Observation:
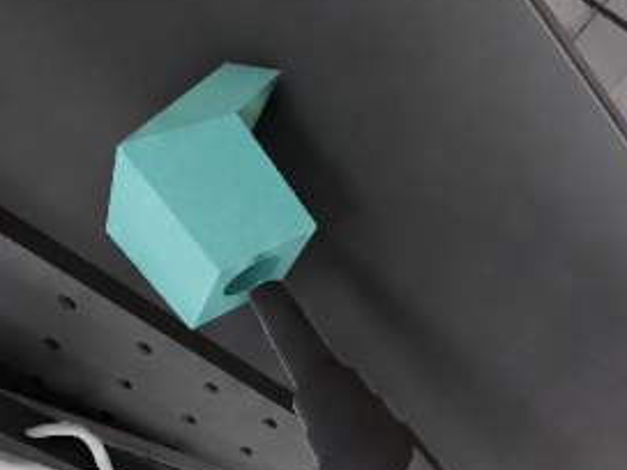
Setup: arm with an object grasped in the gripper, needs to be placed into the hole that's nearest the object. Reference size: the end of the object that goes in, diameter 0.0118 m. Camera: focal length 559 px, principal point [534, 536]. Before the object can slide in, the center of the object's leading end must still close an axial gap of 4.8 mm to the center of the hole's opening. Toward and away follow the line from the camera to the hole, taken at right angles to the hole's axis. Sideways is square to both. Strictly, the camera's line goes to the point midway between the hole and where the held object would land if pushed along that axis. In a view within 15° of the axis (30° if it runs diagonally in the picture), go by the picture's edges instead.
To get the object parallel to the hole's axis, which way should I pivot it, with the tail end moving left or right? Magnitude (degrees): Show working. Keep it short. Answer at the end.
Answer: Leading end at [267, 292]
30 mm back along its center line: [328, 391]
If it were straight, that would be at [343, 389]
The difference has a component of 13.2 px left
At about 3.68 px/mm, that's 13.2 / 3.68 = 3.6 mm
Its tail end leans asin(3.6 / 30) = 7° that way, so its leading end points right
=> right, 7 degrees
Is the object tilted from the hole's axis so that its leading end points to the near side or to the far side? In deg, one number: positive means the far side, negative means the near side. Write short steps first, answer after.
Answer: If it were straight, the object would be seen about 79° from end-on
It's seen about 62° from end-on
Its tail end leans 79 - 62 = 17° to the near side, so its leading end points to the far side
=> 17
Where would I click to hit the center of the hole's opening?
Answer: [252, 275]
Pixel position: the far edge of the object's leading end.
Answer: [273, 300]
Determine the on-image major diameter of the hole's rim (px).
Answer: 69 px
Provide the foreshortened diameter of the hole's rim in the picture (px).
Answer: 18 px
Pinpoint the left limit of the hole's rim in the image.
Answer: [223, 295]
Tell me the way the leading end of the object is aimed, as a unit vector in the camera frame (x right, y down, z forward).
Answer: [-0.51, -0.86, -0.06]
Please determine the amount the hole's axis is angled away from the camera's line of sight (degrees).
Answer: 77 degrees
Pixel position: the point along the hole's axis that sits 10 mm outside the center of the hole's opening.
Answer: [280, 310]
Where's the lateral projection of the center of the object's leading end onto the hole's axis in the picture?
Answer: [265, 292]
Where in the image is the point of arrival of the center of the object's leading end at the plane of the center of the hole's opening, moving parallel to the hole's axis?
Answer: [254, 275]
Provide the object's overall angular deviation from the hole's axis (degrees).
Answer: 18 degrees
